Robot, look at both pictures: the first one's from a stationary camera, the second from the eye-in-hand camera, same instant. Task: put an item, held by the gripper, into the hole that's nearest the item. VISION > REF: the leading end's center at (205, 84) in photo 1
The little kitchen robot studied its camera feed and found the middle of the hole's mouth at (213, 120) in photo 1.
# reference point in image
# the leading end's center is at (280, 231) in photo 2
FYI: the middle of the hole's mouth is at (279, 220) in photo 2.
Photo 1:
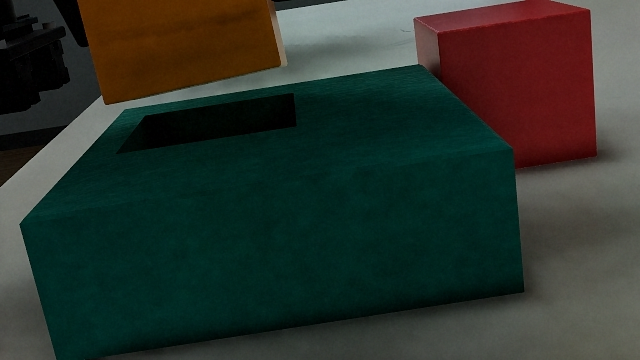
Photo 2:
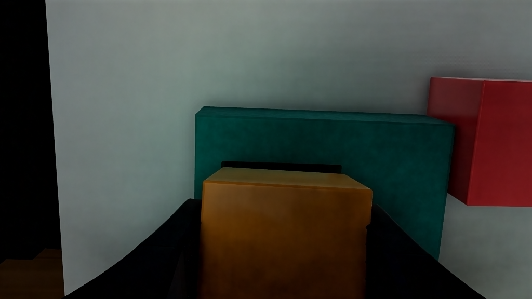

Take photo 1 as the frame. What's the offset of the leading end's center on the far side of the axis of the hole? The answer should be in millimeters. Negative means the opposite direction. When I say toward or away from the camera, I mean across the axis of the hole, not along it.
-0.3

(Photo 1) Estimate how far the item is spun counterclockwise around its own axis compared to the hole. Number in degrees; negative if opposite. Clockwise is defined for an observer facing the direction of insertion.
-1

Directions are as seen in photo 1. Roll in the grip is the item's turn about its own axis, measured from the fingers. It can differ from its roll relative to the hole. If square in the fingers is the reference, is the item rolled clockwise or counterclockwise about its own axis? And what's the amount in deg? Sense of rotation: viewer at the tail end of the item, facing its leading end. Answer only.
1° clockwise

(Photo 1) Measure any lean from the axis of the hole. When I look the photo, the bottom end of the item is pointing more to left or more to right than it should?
right

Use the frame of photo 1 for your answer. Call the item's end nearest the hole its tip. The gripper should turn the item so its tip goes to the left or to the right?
So the tip goes to the left.

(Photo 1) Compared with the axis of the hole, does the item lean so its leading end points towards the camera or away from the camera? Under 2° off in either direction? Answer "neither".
towards
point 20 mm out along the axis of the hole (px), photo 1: (198, 39)
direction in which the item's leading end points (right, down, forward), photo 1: [0.22, 0.97, 0.14]
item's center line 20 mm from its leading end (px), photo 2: (281, 247)
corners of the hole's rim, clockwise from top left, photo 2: (221, 160), (342, 164), (333, 275), (218, 273)
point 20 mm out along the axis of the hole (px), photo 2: (284, 243)
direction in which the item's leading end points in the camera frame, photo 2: [0.02, -0.04, 1.00]
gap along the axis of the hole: 9.3 mm
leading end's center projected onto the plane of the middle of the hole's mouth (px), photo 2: (278, 221)
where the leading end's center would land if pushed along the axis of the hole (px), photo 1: (212, 120)
